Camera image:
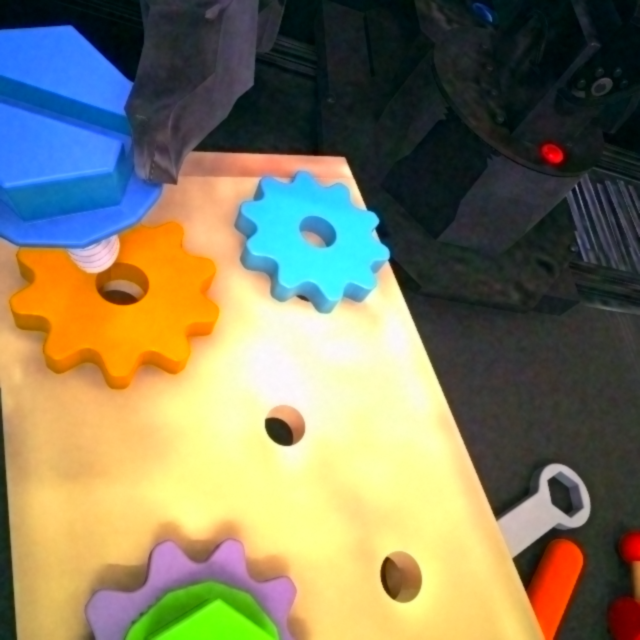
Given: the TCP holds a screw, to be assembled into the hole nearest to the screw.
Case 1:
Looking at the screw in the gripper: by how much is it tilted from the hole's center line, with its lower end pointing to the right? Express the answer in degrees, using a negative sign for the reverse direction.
6
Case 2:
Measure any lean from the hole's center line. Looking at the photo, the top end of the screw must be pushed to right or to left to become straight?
right
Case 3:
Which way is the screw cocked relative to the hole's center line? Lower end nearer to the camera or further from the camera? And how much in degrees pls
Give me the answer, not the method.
Further, 15°
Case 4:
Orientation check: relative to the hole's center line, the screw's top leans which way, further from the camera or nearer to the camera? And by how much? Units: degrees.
Nearer, 15°
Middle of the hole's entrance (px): [122, 283]
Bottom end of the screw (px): [95, 252]
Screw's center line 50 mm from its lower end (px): [52, 141]
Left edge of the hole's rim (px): [95, 281]
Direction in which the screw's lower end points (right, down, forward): [-0.27, 0.22, 0.94]
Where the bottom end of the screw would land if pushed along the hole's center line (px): [95, 280]
